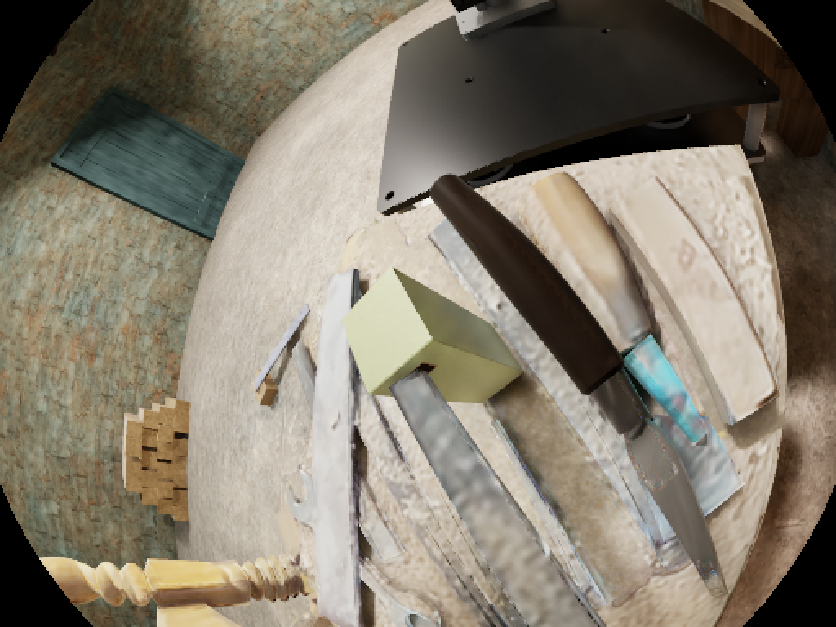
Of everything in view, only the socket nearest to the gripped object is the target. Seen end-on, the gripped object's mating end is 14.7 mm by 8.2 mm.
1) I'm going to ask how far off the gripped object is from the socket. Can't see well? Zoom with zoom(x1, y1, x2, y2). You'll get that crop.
zoom(320, 320, 500, 500)
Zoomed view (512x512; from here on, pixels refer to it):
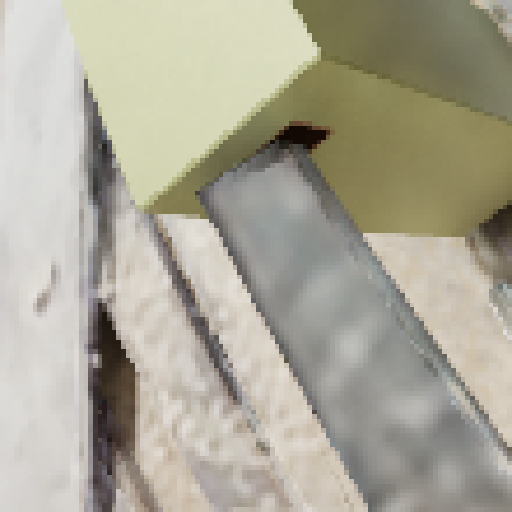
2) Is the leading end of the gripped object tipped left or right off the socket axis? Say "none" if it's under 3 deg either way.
Left
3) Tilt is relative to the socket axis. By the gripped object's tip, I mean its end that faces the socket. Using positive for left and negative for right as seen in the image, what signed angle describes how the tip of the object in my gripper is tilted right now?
5°
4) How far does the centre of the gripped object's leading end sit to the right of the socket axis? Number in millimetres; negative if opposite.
-3.0
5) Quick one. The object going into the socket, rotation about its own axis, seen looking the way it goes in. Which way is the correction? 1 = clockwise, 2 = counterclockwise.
2
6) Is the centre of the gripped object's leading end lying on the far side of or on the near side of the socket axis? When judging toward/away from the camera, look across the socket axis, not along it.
Near side
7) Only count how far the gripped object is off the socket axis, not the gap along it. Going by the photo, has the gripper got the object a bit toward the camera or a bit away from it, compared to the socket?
A bit toward the camera, 3.6 mm.
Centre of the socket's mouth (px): [271, 162]
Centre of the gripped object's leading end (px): [247, 166]
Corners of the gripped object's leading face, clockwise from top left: [193, 191], [272, 129], [300, 140], [224, 199]
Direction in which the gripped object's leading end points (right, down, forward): [-0.49, -0.70, 0.53]
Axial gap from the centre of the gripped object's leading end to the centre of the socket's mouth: 0.7 mm
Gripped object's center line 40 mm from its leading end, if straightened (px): [387, 448]
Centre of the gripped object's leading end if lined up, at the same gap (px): [273, 166]
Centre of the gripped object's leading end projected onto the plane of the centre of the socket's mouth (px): [245, 161]
